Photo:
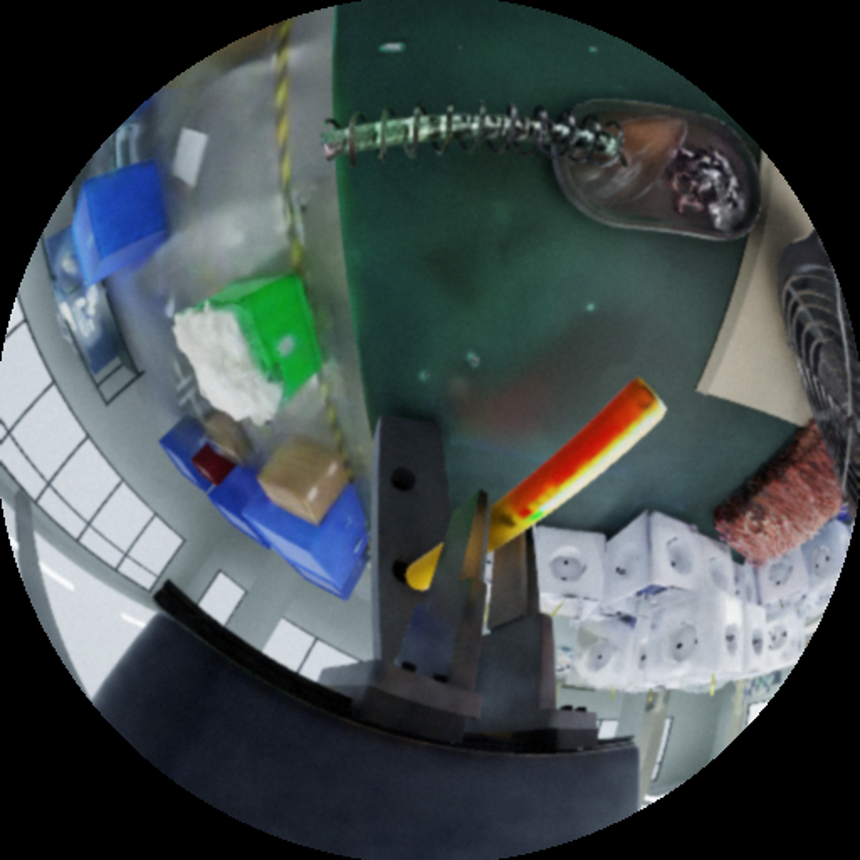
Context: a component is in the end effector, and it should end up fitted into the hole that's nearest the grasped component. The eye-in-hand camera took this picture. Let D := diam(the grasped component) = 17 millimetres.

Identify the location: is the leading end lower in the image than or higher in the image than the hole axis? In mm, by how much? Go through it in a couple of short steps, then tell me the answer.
Leading end at x=417, y=577, hole at x=406, y=569
Gap along the axis ≈ 6.2 mm
Pushed straight in, it lands at x=414, y=579
Its miss has a component of 9.8 px toward the bottom of the picture
Scale that way ≈ 1.59 px/mm
Offset = 9.8 / 1.59 = 6.2 mm
Answer: Lower, 6.2 mm

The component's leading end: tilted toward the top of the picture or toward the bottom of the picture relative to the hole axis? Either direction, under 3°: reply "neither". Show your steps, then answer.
Leading end at x=417, y=577
50 mm back along its center line: x=474, y=541
If it were straight, that would be at x=449, y=557
The difference has a component of 19.9 px toward the top of the picture
At about 2.09 px/mm, that's 19.9 / 2.09 = 9.5 mm
Its rear end leans asin(9.5 / 50) = 11° that way, so its leading end points toward the bottom of the picture
Answer: Down

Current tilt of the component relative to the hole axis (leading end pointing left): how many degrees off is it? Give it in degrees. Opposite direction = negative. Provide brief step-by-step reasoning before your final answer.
Leading end at x=417, y=577
50 mm back along its center line: x=474, y=541
If it were straight, that would be at x=449, y=557
The difference has a component of 28.1 px right
At about 2.04 px/mm, that's 28.1 / 2.04 = 13.8 mm
Its rear end leans asin(13.8 / 50) = 16° that way, so its leading end points left
Answer: 16
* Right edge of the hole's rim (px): x=421, y=570
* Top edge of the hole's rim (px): x=407, y=554
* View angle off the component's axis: 39°
